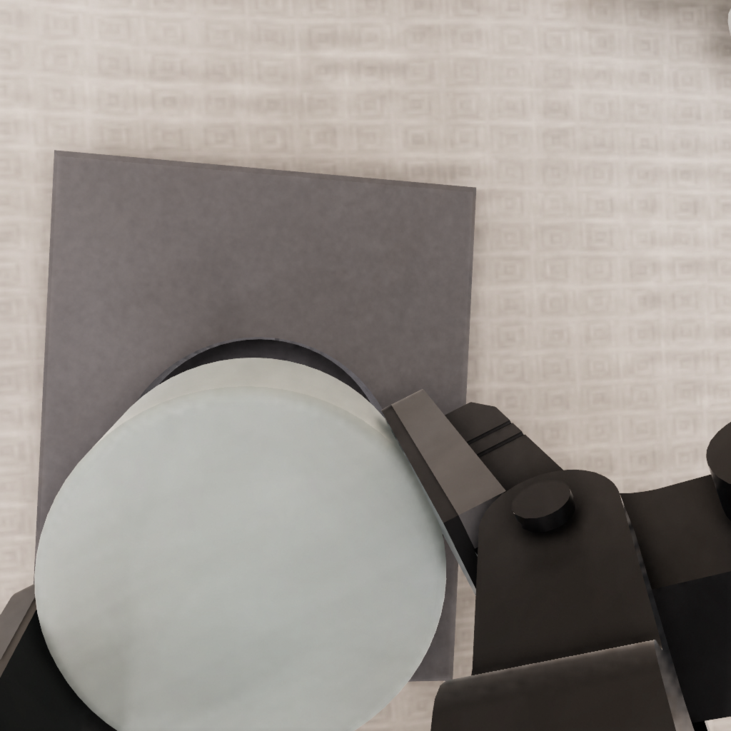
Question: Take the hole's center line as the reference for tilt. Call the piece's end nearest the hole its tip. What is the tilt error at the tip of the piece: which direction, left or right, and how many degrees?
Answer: Right, 2°
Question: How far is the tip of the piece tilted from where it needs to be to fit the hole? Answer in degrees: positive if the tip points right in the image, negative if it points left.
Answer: +2°
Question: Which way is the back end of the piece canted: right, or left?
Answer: It's canted left.
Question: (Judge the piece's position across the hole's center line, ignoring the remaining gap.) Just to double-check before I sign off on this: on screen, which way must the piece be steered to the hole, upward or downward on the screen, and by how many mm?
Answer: Upward, 3 mm
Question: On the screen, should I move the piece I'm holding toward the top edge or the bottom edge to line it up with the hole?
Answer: top
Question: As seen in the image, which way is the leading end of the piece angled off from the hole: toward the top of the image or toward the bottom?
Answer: top
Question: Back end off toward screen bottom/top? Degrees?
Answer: Toward screen bottom, 10°
